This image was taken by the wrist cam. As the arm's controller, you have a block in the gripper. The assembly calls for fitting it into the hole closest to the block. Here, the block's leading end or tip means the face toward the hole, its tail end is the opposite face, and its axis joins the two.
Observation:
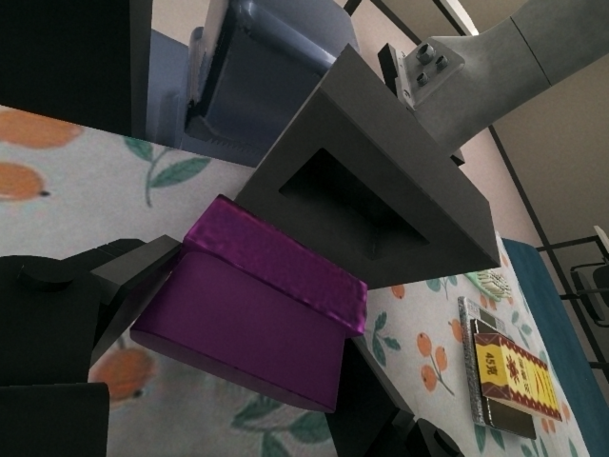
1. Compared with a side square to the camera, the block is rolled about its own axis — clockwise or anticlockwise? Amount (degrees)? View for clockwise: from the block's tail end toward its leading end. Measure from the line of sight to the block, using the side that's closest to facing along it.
clockwise, 17°

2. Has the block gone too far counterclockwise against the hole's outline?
Yes

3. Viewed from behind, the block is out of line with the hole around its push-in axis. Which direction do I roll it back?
Clockwise

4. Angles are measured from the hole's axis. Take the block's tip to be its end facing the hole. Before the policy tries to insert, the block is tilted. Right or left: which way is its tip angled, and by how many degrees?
Left, 3 degrees

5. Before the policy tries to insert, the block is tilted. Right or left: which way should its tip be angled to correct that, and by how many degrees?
Right, 3 degrees

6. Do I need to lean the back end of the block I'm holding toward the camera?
No.

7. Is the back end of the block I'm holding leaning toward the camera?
Yes.
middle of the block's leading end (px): (280, 260)
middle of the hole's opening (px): (352, 216)
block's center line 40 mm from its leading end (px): (236, 372)
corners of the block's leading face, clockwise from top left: (219, 192), (369, 285), (321, 305), (198, 237)
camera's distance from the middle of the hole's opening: 11.3 cm
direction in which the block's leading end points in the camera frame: [0.25, -0.71, 0.66]
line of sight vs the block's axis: 58°
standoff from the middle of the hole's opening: 34.0 mm
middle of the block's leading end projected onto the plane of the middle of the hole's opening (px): (307, 201)
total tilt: 7°
